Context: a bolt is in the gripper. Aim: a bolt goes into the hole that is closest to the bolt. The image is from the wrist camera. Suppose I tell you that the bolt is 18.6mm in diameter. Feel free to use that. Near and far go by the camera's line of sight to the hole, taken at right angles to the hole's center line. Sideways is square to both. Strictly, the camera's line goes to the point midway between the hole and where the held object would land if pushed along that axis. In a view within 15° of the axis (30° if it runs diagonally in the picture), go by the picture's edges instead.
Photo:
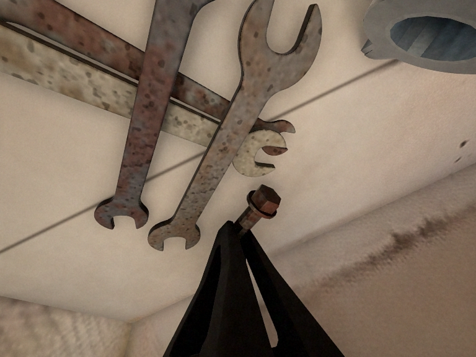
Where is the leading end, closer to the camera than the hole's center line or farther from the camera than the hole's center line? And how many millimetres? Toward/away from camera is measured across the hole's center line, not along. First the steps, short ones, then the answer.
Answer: Leading end at x=270, y=194, hole at x=432, y=41
Gap along the axis ≈ 72.6 mm
Pushed straight in, it lands at x=371, y=37
Its miss has a component of 15.8 px farther from the camera
Scale that way ≈ 1.68 px/mm
Offset = 15.8 / 1.68 = 9.4 mm
Answer: 9.4 mm farther
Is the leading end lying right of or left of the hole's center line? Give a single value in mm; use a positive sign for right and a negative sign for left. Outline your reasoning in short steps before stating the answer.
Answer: Leading end at x=270, y=194, hole at x=432, y=41
Gap along the axis ≈ 72.6 mm
Pushed straight in, it lands at x=371, y=37
Its miss has a component of 53.7 px left
Scale that way ≈ 3.42 px/mm
Offset = 53.7 / 3.42 = 15.7 mm
Answer: -15.7
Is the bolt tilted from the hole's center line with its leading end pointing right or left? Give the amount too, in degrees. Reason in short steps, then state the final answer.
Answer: Leading end at x=270, y=194
30 mm back along its center line: x=241, y=227
If it were straight, that would be at x=246, y=231
The difference has a component of 6.8 px left
At about 1.67 px/mm, that's 6.8 / 1.67 = 4.1 mm
Its rear end leans asin(4.1 / 30) = 8° that way, so its leading end points right
Answer: 8° right
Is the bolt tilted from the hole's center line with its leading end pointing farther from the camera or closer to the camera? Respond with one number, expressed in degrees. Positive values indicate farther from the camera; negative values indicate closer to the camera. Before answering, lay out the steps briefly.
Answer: If it were straight, the bolt would be seen about 115° from end-on
It's seen about 116° from end-on
Its rear end leans 116 - 115 = 1° farther from the camera, so its leading end points closer to the camera
Answer: -1
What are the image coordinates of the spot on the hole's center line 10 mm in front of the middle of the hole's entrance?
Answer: x=403, y=78
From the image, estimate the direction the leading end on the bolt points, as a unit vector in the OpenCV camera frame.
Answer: [0.51, -0.71, -0.48]
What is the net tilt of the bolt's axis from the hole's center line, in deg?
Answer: 8
